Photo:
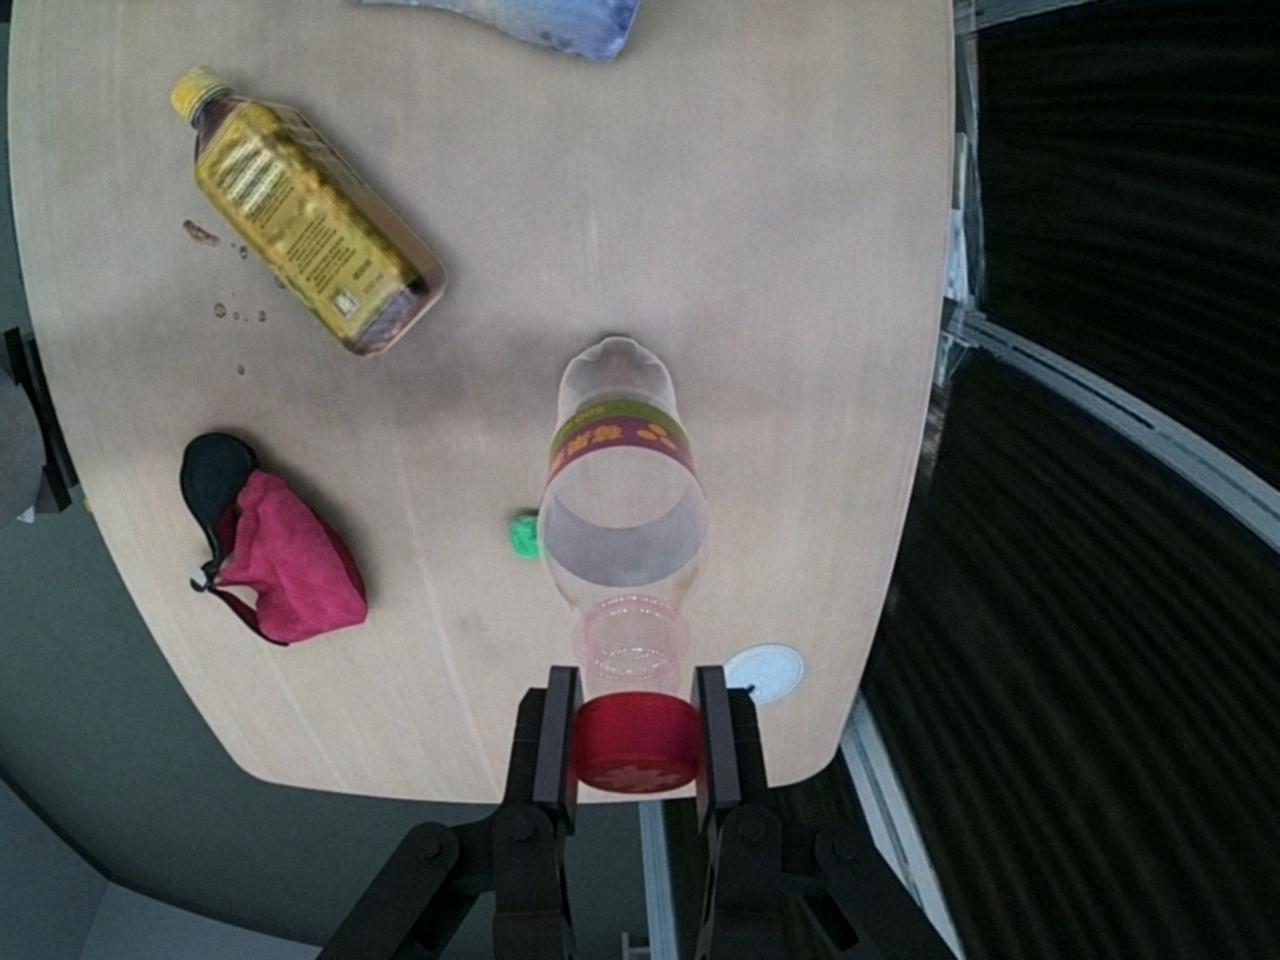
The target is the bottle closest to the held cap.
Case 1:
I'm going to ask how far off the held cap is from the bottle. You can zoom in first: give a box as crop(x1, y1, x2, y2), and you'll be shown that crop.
crop(530, 600, 760, 830)
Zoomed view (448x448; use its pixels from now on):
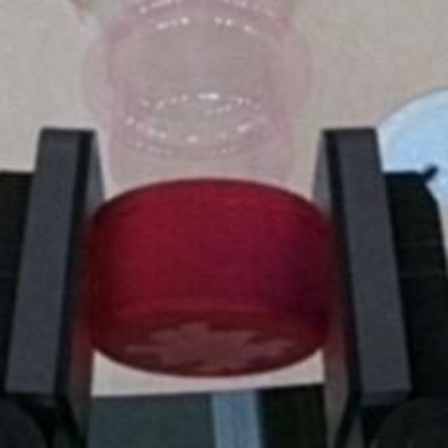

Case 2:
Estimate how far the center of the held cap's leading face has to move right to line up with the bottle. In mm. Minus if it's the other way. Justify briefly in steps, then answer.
Leading end at (208, 228), bottle at (202, 161)
Gap along the axis ≈ 11.4 mm
Pushed straight on, it lands at (203, 162)
Its miss has a component of 0.7 px right
Scale that way ≈ 7.58 px/mm
Offset = 0.7 / 7.58 = 0.1 mm
=> -0.1

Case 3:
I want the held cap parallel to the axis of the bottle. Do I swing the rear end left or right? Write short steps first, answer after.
Leading end at (208, 228)
10 mm back along its center line: (208, 301)
If it were straight, that would be at (213, 291)
The difference has a component of 5.8 px left
At about 8.37 px/mm, that's 5.8 / 8.37 = 0.7 mm
Its rear end leans asin(0.7 / 10) = 4° that way, so its leading end points right
=> Right

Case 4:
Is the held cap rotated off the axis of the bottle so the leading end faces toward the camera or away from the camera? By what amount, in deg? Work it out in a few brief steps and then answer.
If it were straight, the held cap would be seen about 51° from end-on
It's seen about 66° from end-on
Its rear end leans 66 - 51 = 15° away from the camera, so its leading end points toward the camera
=> Toward, 15 degrees

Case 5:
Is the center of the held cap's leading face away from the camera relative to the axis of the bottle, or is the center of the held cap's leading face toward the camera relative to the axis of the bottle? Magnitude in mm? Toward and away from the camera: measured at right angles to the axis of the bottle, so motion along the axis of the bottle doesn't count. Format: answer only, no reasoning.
Away, 0.3 mm
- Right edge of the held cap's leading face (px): (325, 225)
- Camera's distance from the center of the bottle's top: 15.3 cm
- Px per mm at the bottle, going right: 7.6
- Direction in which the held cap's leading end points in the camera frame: [0.00, -0.68, 0.73]
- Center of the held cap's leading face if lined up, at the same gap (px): (207, 226)
